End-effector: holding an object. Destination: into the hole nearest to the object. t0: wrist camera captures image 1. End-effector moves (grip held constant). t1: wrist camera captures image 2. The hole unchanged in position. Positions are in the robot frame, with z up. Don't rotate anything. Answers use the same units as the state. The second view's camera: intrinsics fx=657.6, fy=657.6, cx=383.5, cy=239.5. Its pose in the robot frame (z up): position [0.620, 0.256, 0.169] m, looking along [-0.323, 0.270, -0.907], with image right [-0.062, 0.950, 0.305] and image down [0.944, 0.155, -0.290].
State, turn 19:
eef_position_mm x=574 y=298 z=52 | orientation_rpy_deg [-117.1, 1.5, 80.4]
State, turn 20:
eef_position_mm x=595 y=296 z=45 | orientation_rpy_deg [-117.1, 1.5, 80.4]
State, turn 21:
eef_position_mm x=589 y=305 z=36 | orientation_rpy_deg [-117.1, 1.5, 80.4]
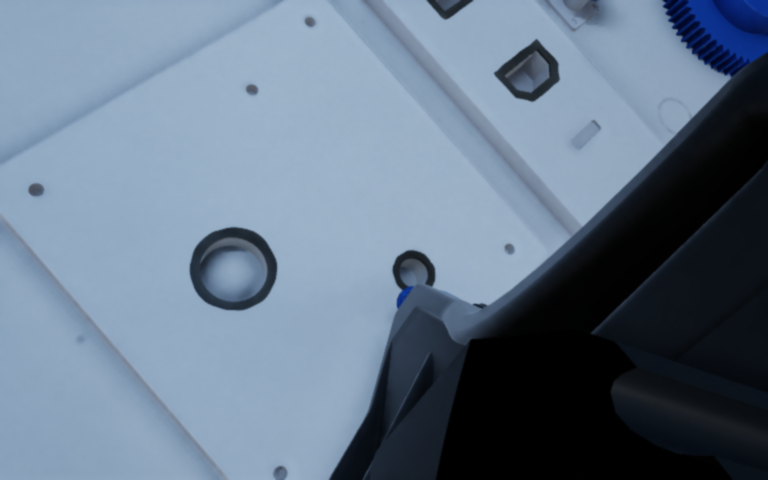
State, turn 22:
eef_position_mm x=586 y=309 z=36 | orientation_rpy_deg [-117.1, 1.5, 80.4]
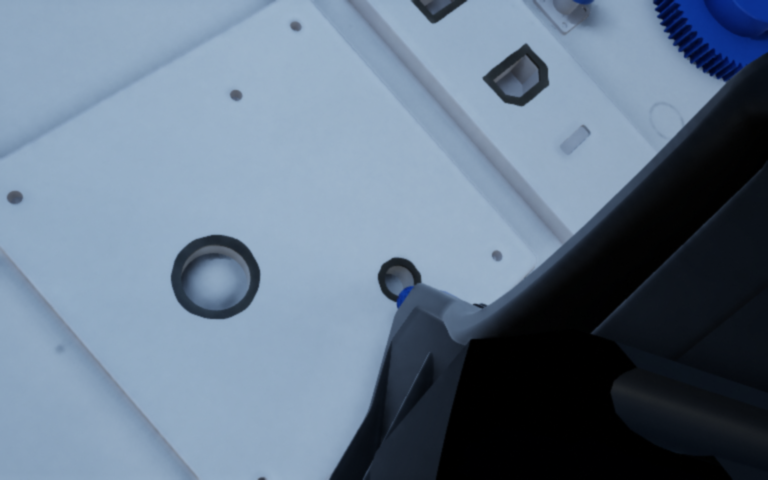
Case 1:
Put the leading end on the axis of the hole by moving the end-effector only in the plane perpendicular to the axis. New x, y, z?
x=577 y=310 z=36
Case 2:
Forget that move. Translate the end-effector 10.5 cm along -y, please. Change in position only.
x=0 y=-105 z=0
